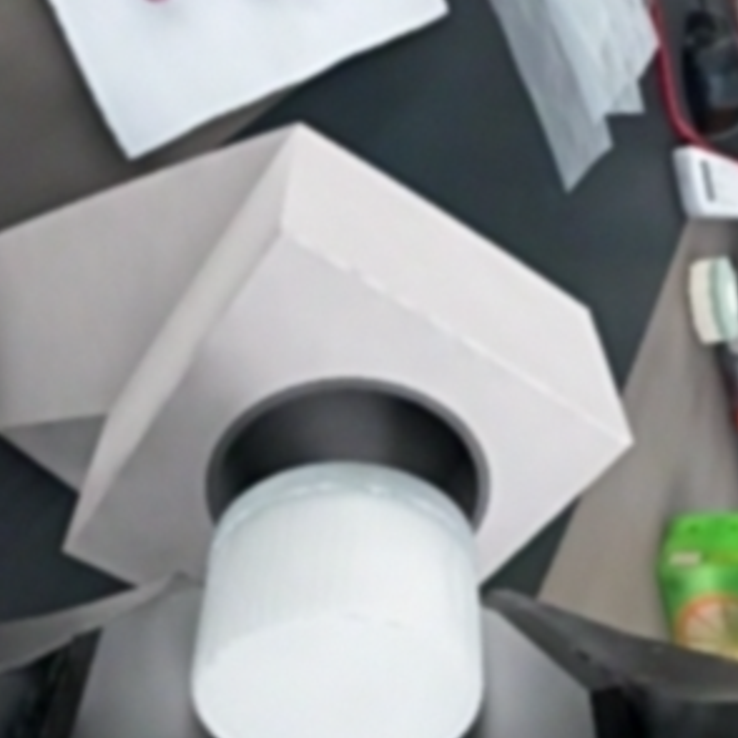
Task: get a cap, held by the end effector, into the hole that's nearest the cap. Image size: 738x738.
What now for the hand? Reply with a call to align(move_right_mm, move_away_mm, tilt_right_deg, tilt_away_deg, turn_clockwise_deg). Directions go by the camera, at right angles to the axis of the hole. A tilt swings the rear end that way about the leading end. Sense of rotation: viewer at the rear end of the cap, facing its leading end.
align(0.2, -3.4, 0, -2, 0)
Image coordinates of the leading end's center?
(342, 563)
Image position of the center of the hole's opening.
(347, 496)
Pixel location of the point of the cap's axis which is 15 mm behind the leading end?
(338, 664)
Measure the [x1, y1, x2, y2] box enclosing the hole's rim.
[216, 388, 478, 587]
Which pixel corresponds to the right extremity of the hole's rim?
(480, 501)
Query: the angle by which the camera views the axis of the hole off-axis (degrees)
41°
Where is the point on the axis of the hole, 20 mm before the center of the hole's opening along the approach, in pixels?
(342, 618)
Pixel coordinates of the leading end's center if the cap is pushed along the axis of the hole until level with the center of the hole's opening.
(344, 516)
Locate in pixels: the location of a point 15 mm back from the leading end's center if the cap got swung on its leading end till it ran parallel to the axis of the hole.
(338, 661)
